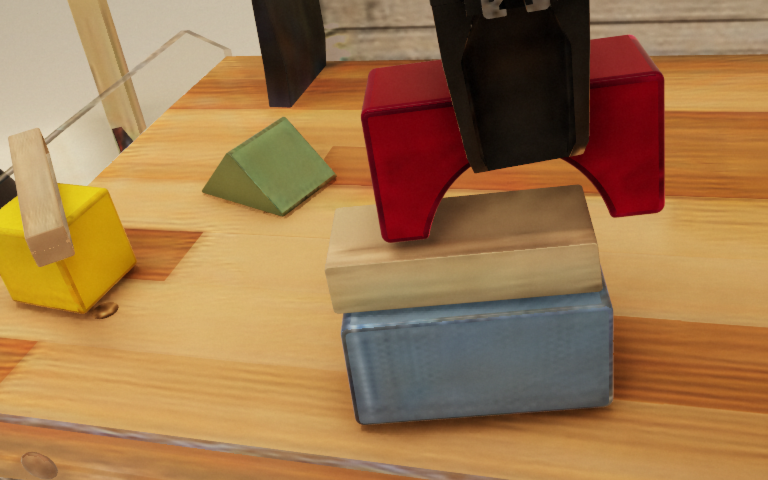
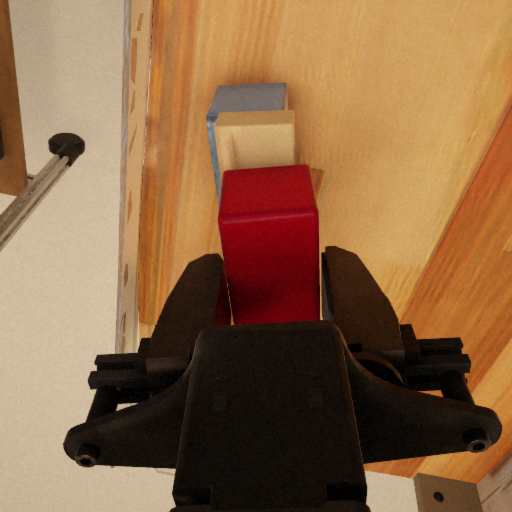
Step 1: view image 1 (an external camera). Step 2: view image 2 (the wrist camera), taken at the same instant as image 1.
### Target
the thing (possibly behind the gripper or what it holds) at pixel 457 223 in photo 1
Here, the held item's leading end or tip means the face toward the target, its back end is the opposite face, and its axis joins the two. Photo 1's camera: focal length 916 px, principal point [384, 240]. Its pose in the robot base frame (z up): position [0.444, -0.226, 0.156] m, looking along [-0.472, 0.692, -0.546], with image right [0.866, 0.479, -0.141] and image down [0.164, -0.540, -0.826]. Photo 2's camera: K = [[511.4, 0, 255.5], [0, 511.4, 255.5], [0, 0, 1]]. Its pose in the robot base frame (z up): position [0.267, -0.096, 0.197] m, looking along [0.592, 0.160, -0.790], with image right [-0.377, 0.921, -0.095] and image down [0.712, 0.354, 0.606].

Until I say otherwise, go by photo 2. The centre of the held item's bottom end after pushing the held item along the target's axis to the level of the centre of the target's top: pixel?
[272, 237]
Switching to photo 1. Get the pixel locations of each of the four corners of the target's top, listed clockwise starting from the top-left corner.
[333, 206], [583, 181], [599, 243], [322, 268]
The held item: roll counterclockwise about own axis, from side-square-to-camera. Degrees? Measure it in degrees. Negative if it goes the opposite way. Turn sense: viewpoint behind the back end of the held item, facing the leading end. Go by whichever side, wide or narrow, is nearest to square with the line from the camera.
2.5
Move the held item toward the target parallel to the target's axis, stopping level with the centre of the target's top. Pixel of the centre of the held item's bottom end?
[516, 208]
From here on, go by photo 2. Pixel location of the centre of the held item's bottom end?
[272, 239]
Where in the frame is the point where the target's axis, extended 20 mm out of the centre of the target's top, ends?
[253, 238]
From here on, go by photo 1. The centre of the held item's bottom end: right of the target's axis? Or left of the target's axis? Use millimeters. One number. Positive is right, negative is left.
14
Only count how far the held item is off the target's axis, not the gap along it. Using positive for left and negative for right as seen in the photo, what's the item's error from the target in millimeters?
-14 mm
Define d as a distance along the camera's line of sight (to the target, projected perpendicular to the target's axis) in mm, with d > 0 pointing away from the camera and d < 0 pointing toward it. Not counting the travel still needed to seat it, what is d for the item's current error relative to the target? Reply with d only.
4
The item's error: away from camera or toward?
Away from the camera.
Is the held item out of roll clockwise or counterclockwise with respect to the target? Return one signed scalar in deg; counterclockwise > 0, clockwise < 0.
1.0
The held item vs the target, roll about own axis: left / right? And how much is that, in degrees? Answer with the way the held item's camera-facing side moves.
1.0 degrees right
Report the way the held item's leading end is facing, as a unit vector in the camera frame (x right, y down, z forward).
[0.15, 0.87, 0.46]
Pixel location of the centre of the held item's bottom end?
[516, 201]
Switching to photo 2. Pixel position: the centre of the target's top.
[259, 205]
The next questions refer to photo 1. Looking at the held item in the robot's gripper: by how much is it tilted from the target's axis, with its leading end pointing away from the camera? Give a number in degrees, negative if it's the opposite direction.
-5.6
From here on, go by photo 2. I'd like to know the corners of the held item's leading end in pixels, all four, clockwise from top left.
[222, 168], [309, 161], [313, 299], [241, 304]
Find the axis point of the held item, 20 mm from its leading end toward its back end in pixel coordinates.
[273, 274]
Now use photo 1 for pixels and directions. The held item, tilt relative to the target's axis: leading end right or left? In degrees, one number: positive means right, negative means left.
0.7
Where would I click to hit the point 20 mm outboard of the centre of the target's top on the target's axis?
[448, 145]
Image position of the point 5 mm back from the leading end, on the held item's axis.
[514, 181]
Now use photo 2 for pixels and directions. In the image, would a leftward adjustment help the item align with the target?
Yes
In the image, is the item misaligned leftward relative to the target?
No
